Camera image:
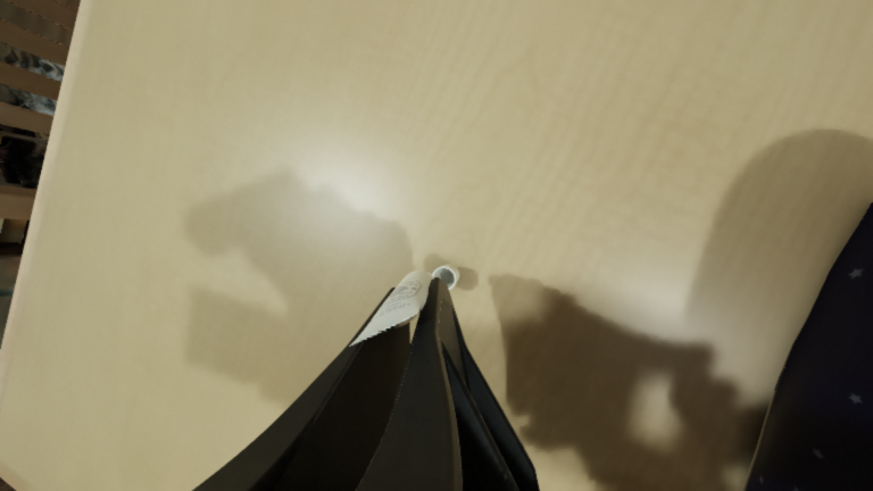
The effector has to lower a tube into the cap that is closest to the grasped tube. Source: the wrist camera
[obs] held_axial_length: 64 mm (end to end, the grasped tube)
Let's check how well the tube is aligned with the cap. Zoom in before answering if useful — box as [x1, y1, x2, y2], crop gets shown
[360, 220, 480, 340]
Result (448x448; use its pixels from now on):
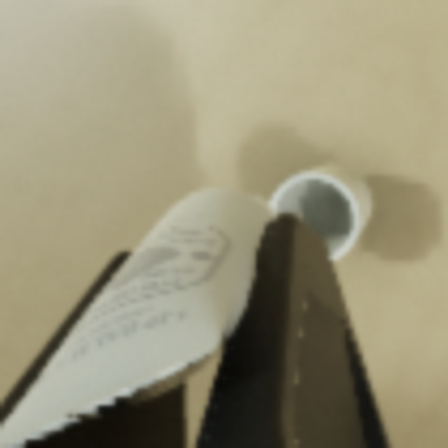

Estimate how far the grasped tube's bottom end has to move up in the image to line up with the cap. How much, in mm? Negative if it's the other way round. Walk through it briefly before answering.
Leading end at [251, 218], cap at [313, 218]
Gap along the axis ≈ 31.0 mm
Pushed straight in, it lands at [297, 189]
Its miss has a component of 29.3 px up in the image
Scale that way ≈ 6.17 px/mm
Offset = 29.3 / 6.17 = 4.7 mm
=> -4.7

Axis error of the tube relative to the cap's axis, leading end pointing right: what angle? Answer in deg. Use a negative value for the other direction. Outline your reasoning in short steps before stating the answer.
Leading end at [251, 218]
50 mm back along its center line: [134, 352]
If it were straight, that would be at [120, 300]
The difference has a component of 11.9 px right
At about 10.37 px/mm, that's 11.9 / 10.37 = 1.1 mm
Its tail end leans asin(1.1 / 50) = 1° that way, so its leading end points left
=> -1

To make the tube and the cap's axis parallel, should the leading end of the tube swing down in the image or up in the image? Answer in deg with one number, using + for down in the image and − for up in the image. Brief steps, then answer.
Leading end at [251, 218]
50 mm back along its center line: [134, 352]
If it were straight, that would be at [120, 300]
The difference has a component of 52.0 px down in the image
At about 10.81 px/mm, that's 52.0 / 10.81 = 4.8 mm
Its tail end leans asin(4.8 / 50) = 6° that way, so its leading end points up in the image
=> +6

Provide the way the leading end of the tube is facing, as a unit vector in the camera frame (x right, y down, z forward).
[0.19, -0.14, 0.97]

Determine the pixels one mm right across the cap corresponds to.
6.1

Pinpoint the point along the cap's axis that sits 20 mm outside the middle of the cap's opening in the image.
[287, 240]
